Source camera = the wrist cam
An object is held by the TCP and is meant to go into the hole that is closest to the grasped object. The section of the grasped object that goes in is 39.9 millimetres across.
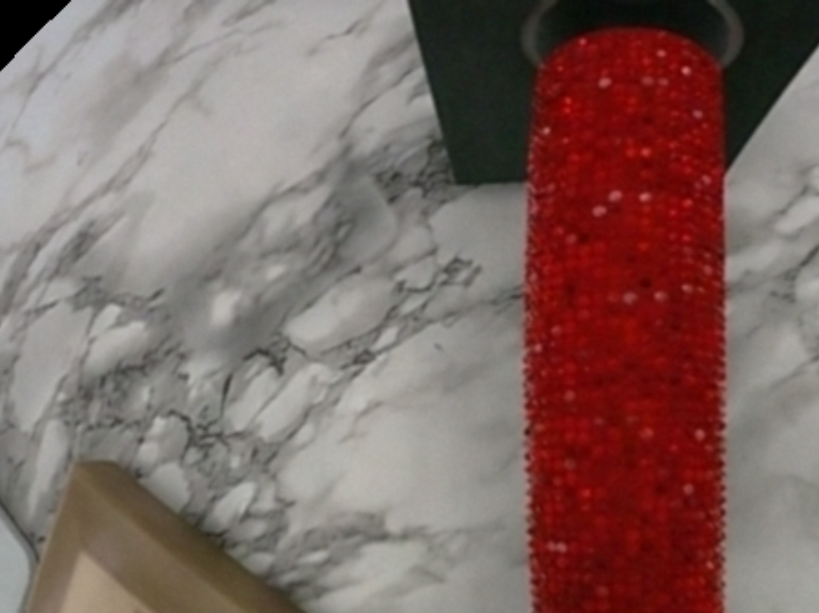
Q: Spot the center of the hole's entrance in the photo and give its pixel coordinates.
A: (631, 39)

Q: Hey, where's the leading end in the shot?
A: (628, 72)

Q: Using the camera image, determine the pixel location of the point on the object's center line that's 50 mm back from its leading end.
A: (625, 265)

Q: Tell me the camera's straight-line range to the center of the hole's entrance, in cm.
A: 16.5 cm

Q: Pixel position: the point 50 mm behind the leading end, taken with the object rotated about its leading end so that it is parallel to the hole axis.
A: (623, 264)

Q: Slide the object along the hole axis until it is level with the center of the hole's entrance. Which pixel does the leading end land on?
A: (630, 44)

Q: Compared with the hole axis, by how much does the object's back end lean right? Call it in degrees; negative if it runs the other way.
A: 0

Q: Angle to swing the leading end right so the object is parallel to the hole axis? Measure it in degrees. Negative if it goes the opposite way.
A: 0

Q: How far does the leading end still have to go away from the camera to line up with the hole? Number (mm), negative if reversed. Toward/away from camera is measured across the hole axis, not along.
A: -2.0

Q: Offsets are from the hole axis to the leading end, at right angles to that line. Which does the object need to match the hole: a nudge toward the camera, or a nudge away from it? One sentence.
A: It needs a nudge toward the camera.

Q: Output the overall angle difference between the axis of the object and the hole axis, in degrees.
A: 1°
